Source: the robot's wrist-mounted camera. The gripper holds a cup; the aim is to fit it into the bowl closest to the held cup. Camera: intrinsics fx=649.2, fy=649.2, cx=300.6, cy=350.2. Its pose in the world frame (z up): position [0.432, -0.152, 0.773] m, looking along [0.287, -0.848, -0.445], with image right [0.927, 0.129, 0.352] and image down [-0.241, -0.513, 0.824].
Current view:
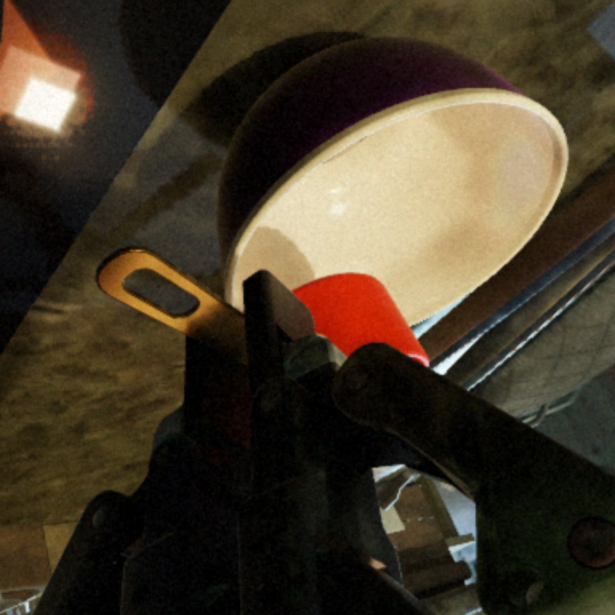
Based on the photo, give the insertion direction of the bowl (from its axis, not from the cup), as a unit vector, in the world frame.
[0.00, 0.00, -1.00]
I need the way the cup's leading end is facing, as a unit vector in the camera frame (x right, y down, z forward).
[-0.40, -0.82, 0.41]
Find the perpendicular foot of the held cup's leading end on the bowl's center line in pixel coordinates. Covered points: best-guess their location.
(404, 259)
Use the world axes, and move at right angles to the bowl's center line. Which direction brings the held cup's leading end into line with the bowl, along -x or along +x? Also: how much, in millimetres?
28 mm +x
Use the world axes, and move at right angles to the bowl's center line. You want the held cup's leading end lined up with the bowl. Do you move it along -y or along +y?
+y
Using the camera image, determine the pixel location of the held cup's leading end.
(310, 318)
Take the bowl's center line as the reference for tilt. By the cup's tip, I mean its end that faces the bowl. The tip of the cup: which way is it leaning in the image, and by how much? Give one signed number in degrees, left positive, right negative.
2°
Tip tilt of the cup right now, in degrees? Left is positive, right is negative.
+2°
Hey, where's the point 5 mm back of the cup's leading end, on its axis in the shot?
(317, 330)
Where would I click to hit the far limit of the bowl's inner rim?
(421, 319)
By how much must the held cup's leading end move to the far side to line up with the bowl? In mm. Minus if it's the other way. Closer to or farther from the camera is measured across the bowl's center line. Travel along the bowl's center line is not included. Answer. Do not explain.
-7
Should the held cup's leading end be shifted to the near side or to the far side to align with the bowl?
near side
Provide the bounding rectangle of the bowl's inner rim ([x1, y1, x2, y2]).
[234, 104, 562, 348]
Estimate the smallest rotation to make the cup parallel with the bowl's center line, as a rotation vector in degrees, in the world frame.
[-1, -3, 0]
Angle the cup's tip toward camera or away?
away
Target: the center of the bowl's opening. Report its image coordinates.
(399, 250)
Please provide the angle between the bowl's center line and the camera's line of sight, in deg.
60
